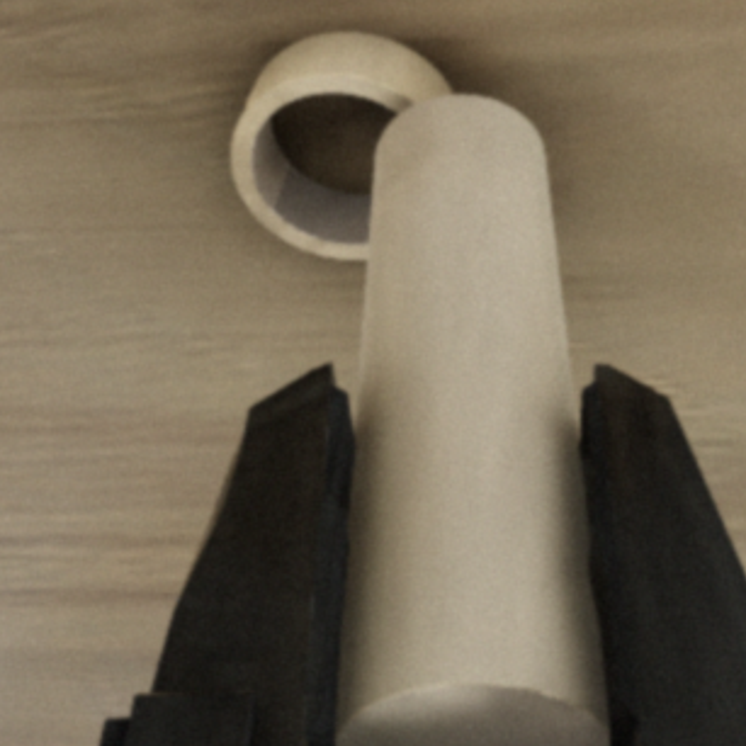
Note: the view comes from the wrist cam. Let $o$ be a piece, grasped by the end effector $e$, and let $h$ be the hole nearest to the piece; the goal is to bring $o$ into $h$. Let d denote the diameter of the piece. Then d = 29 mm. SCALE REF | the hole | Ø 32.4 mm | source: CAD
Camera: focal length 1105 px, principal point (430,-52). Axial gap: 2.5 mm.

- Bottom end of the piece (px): (460,160)
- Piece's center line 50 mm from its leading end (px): (465,415)
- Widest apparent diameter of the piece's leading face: 170 px
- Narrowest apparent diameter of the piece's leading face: 129 px
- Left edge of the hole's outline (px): (251,151)
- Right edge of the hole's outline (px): (432,191)
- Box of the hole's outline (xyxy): [251, 93, 431, 243]
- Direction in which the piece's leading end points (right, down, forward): [0.01, -0.51, 0.86]
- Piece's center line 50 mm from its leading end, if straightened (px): (427,392)
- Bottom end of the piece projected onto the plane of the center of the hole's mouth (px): (461,151)

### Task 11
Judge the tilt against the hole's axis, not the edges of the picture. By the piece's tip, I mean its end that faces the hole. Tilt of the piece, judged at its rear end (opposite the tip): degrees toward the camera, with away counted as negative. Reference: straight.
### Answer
-4°

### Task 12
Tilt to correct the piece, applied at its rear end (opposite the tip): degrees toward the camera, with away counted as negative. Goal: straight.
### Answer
4°

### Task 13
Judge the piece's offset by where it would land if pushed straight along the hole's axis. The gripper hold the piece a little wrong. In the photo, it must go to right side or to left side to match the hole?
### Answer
Left side

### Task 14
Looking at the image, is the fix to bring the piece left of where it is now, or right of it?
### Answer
The fix is to bring it left.

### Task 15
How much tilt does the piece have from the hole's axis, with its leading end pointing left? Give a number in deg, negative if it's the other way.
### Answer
6

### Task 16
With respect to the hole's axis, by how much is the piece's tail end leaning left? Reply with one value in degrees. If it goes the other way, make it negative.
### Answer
-6

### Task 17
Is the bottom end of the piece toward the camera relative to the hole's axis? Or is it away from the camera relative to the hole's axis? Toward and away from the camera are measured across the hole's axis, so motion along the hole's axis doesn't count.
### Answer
Toward
